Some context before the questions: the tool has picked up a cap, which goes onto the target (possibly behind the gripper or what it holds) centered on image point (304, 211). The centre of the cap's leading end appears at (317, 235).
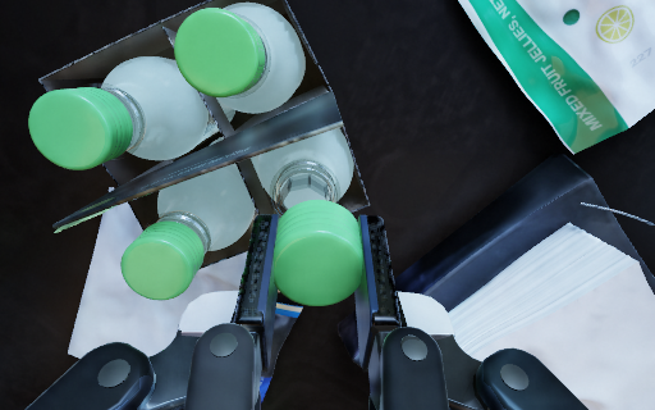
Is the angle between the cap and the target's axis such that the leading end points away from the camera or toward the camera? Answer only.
toward

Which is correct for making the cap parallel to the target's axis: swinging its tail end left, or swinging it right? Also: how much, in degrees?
1° right

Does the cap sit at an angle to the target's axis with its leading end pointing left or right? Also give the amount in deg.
1° right

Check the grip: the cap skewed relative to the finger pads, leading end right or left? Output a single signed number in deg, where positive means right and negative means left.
0
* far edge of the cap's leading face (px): (317, 269)
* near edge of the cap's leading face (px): (318, 197)
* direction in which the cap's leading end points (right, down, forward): [-0.02, -0.48, 0.88]
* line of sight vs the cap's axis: 33°
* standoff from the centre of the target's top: 21 mm
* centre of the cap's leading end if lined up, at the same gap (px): (303, 234)
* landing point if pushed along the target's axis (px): (316, 212)
